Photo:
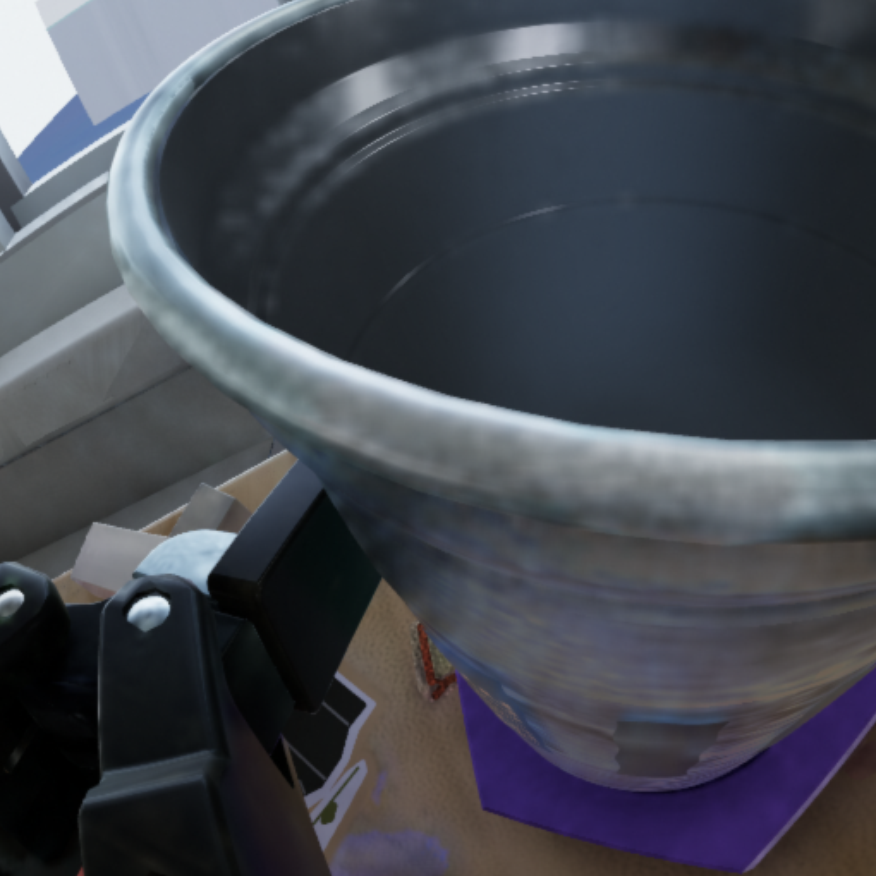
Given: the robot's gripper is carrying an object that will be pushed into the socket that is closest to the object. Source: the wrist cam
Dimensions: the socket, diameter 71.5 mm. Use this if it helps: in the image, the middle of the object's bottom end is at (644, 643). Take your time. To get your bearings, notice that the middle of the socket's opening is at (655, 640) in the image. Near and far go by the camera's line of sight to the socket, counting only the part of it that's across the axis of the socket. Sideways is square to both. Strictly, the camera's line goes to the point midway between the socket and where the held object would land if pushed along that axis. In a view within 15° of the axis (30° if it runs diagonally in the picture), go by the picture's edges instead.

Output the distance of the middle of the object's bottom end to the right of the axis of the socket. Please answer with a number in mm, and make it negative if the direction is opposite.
-2.2

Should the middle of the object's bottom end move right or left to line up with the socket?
Right

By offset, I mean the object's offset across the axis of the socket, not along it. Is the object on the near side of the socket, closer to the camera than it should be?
Yes

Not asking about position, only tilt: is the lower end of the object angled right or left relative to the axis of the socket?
Left
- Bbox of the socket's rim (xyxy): [506, 507, 814, 793]
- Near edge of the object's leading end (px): (731, 770)
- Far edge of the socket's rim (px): (583, 529)
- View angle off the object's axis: 23.1 degrees
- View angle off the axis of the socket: 21.0 degrees
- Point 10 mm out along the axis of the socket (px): (646, 627)
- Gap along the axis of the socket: 8.6 mm
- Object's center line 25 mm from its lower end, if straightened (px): (617, 602)
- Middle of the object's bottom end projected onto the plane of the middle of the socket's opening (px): (652, 654)
